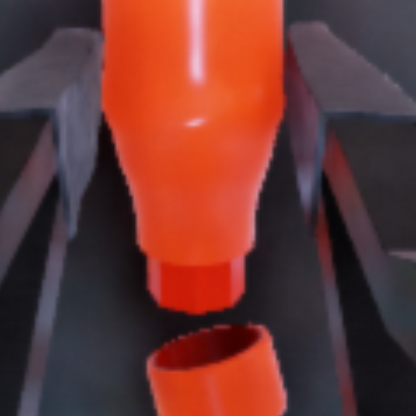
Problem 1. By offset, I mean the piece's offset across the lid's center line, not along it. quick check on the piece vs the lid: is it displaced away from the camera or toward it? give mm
away from the camera, 6 mm
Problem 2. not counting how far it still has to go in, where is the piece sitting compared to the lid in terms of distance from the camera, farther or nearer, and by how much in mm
farther, 6 mm
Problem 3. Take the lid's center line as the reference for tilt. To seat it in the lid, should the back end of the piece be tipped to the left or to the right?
left
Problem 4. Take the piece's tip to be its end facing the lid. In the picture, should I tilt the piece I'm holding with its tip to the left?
No
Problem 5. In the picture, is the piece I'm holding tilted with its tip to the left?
Yes
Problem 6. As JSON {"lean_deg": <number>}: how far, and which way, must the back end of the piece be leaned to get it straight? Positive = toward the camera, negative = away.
{"lean_deg": -15}
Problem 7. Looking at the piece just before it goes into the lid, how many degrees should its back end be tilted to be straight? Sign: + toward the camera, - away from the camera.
-15°
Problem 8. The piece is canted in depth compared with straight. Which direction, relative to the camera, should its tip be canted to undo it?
Toward the camera
